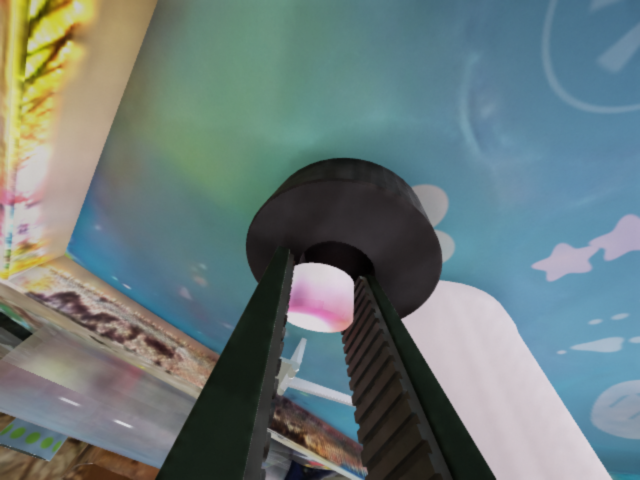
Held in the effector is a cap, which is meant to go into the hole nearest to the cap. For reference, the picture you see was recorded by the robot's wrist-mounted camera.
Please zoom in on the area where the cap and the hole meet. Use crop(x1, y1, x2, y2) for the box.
crop(230, 160, 400, 330)
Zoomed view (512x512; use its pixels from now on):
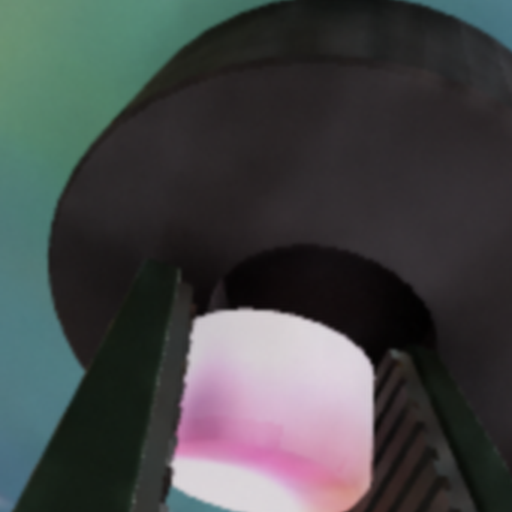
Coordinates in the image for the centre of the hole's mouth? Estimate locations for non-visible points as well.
(320, 339)
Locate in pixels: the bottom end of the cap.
(273, 367)
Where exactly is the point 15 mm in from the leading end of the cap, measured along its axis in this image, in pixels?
(256, 477)
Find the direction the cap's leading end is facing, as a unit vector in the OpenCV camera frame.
[0.14, -0.76, 0.64]
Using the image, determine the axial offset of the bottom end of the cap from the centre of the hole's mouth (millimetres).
6 mm
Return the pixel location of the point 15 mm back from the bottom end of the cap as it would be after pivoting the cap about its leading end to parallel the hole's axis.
(251, 460)
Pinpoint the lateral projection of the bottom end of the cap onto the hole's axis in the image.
(314, 372)
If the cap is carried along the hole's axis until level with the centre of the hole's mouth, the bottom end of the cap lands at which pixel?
(281, 334)
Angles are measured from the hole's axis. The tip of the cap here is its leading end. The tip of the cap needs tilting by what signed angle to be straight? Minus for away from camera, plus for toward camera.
-14.6°
